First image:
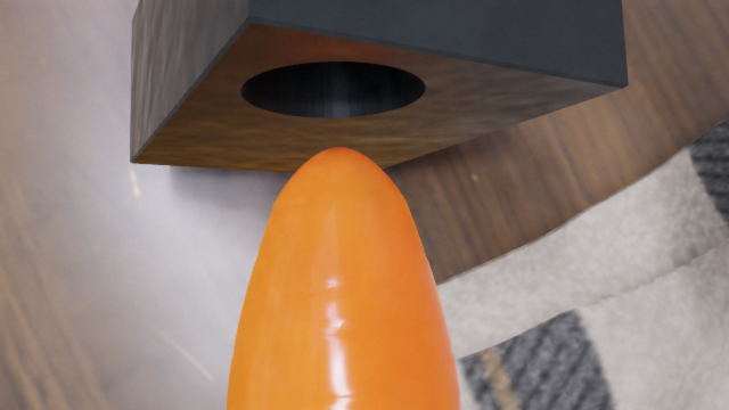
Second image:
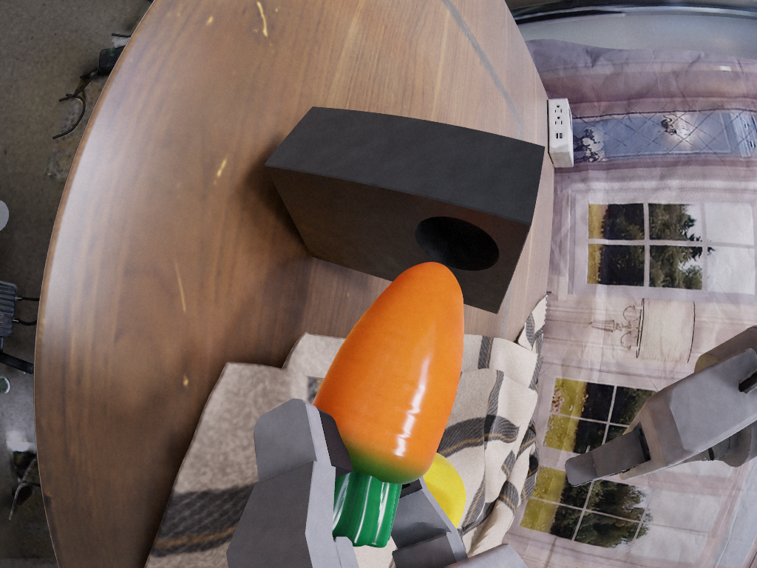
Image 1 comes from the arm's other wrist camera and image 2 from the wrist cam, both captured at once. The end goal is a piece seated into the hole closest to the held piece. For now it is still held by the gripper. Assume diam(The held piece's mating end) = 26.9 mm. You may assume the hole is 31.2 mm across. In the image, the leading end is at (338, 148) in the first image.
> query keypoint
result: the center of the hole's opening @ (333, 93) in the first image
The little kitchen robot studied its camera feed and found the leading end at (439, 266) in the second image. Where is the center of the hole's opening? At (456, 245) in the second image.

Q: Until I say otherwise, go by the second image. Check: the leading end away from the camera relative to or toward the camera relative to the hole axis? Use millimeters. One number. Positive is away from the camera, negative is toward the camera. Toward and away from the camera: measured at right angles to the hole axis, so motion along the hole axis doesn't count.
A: +3
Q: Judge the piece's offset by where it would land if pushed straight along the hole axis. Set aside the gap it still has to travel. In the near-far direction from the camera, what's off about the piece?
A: It's too far from the camera.
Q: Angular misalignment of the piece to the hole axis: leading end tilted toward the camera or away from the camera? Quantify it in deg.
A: 0.5° away
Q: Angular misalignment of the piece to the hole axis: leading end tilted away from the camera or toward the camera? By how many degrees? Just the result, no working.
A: 0.5° away
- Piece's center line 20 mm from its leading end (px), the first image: (341, 264)
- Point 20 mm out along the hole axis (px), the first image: (336, 212)
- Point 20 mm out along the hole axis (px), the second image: (438, 293)
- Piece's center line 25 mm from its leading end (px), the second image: (414, 329)
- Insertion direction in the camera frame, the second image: [0.39, -0.84, 0.39]
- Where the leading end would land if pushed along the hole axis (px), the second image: (446, 247)
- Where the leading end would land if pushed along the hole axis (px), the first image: (337, 101)
